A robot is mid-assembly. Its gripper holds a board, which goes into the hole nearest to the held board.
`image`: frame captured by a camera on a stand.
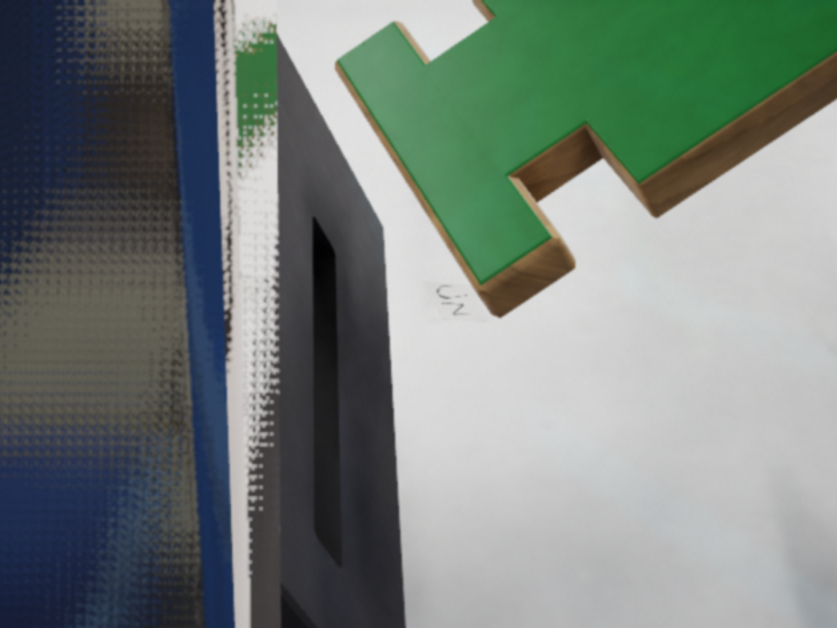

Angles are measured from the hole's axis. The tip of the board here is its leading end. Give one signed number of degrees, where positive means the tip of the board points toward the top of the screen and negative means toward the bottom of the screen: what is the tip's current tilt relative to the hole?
-16
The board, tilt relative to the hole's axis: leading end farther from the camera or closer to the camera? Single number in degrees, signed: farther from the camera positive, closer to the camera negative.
-9
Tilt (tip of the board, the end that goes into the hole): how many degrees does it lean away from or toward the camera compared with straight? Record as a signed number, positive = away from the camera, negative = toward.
-9°
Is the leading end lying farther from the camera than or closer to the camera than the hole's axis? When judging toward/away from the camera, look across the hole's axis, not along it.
closer
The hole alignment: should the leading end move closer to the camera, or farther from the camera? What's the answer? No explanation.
farther
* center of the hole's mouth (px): x=326, y=376
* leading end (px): x=405, y=180
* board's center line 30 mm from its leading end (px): x=567, y=70
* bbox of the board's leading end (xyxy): [332, 65, 495, 321]
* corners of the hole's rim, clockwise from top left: x=312, y=213, x=335, y=252, x=342, y=571, x=314, y=534
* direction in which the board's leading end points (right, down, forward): [-0.83, 0.55, 0.06]
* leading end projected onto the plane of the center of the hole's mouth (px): x=252, y=231
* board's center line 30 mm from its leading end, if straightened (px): x=590, y=118
